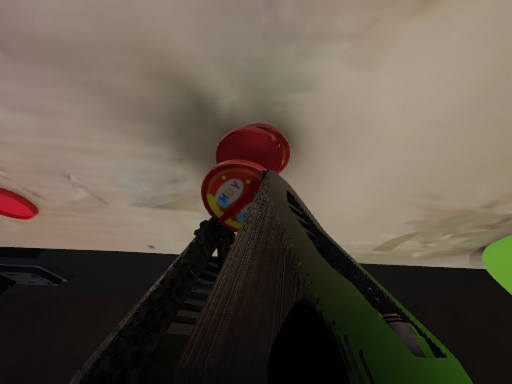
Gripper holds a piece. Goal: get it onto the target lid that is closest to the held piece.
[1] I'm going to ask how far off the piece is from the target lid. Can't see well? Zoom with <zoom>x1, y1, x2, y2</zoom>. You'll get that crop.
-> <zoom>180, 90, 340, 250</zoom>
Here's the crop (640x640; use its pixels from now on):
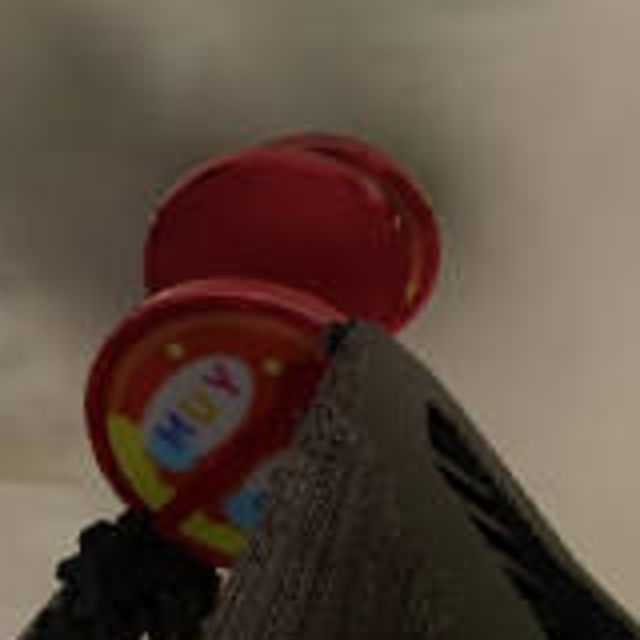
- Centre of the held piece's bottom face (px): (251, 437)
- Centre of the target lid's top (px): (276, 285)
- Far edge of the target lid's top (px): (267, 384)
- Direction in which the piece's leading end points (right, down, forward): [0.21, -0.51, 0.83]
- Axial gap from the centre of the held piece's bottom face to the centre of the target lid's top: 37.4 mm
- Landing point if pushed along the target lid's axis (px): (265, 294)

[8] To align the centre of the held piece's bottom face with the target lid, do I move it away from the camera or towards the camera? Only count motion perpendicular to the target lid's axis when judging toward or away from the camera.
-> Towards

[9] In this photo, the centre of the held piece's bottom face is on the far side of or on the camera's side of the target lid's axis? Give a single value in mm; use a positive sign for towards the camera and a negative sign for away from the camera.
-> -2.3

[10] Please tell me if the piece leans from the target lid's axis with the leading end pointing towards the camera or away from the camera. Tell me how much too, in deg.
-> Away, 11 degrees

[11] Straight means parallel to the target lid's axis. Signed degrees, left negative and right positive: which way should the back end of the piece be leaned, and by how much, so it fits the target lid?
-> +13°
